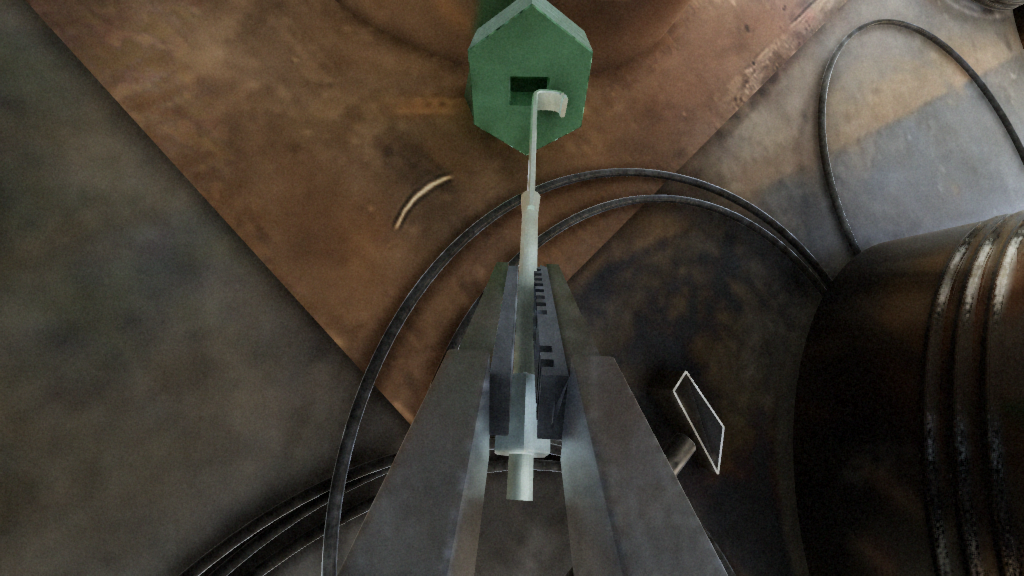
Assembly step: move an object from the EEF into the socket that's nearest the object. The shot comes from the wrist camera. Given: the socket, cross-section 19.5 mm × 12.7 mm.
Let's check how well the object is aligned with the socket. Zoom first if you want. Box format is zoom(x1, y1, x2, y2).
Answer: zoom(480, 30, 630, 180)
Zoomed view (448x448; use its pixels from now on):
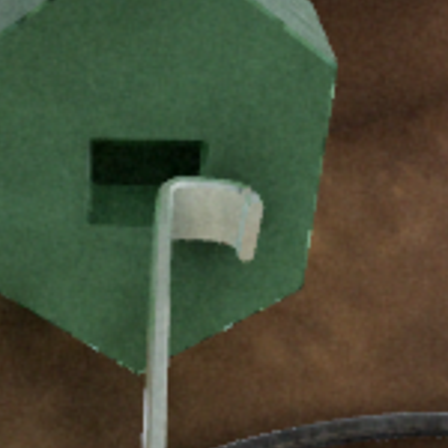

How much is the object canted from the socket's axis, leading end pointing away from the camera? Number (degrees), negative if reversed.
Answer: -9

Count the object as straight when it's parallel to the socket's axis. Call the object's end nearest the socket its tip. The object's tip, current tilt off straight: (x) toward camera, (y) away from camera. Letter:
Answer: x

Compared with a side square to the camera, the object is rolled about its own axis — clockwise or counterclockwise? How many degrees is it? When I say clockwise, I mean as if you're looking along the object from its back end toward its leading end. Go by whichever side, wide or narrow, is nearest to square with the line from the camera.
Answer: clockwise, 9°

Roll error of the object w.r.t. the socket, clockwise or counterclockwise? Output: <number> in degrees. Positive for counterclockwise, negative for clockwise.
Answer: -3

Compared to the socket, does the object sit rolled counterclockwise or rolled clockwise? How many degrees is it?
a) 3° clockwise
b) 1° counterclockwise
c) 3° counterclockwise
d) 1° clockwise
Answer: a

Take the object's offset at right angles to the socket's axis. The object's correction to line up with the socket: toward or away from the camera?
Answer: Away
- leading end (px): [205, 206]
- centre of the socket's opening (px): [145, 184]
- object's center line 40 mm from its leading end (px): [206, 377]
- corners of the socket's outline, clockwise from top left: [85, 138], [208, 140], [201, 227], [85, 225]
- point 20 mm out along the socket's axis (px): [144, 232]
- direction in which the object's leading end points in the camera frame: [0.06, -0.85, 0.53]
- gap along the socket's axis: 18 mm
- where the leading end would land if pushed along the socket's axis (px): [201, 163]
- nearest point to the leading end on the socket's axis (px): [144, 227]
